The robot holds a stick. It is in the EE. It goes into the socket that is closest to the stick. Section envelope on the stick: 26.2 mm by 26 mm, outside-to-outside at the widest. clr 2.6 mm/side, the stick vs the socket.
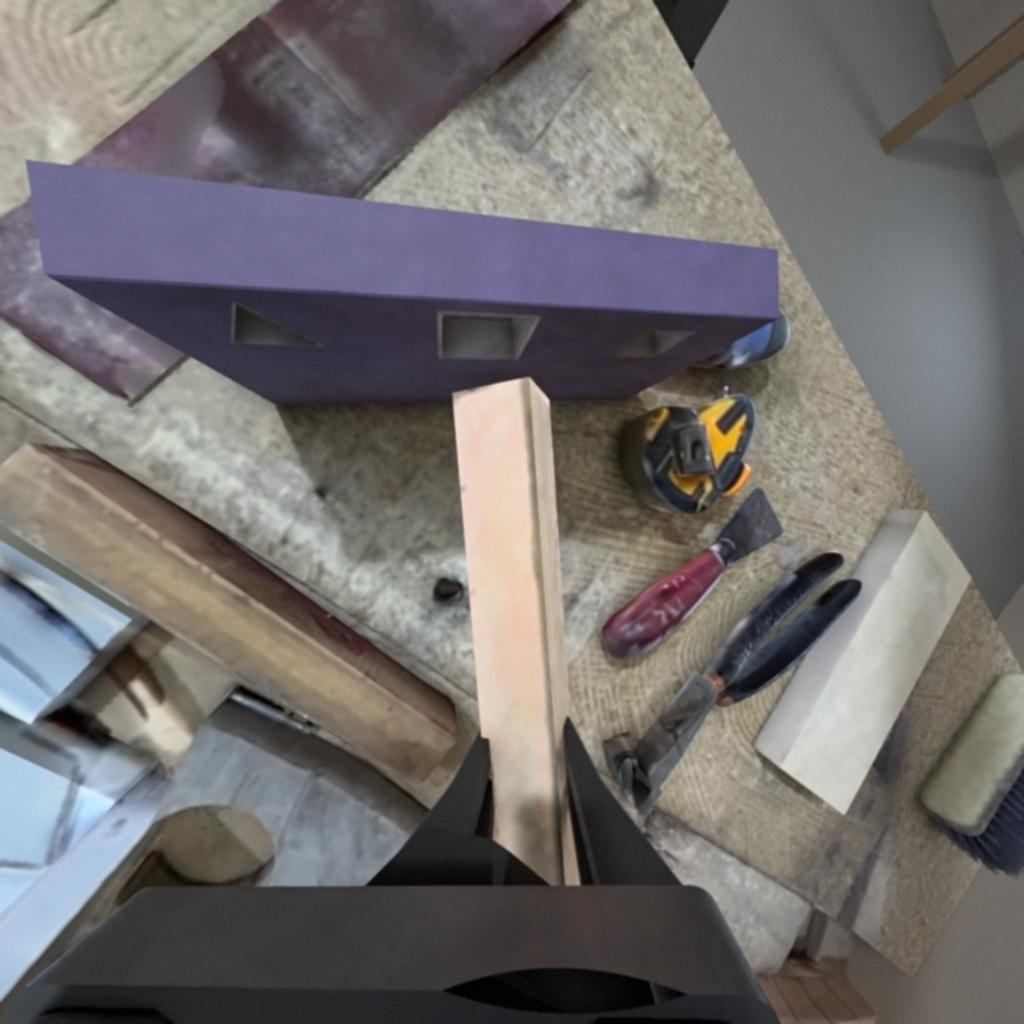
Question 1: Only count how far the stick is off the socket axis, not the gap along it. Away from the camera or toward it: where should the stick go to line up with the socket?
Away from it

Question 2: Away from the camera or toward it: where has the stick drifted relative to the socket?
Toward it

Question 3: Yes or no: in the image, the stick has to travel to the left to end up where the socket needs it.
Yes

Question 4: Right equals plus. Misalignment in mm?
5.6 mm

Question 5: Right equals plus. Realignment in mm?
-5.6 mm
